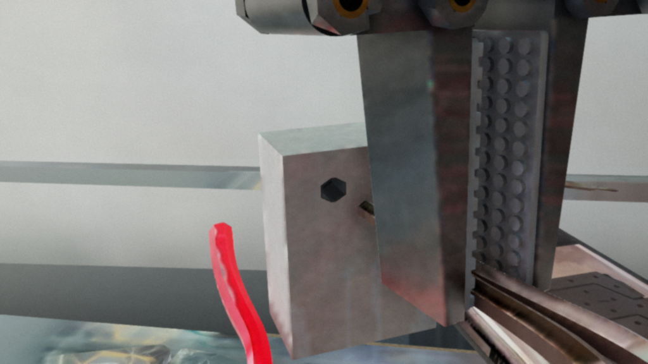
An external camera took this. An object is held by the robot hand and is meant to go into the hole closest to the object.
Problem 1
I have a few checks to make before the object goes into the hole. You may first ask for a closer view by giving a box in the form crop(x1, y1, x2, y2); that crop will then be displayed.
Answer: crop(290, 130, 440, 280)
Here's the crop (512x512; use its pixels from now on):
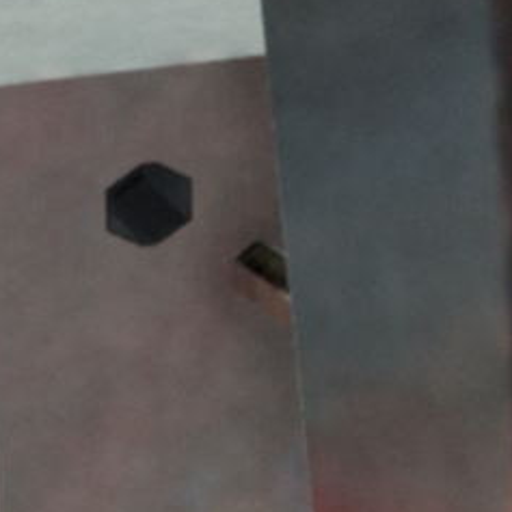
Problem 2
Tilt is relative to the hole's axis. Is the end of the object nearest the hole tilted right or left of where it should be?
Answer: left
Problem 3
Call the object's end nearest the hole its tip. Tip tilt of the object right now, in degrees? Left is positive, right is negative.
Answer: +7°
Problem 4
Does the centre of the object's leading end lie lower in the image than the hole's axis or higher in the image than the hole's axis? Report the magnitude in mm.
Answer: Lower, 6 mm
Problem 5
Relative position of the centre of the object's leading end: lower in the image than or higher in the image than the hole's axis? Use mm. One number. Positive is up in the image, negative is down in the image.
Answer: -6
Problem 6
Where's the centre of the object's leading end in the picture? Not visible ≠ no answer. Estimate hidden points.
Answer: [257, 269]
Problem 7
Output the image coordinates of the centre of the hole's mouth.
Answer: [149, 204]
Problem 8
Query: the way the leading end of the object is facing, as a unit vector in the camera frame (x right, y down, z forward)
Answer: [-0.43, -0.28, 0.86]
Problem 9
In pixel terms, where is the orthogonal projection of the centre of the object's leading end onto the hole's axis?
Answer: [155, 210]
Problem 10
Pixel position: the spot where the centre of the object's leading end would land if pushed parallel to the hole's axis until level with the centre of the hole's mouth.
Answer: [251, 263]
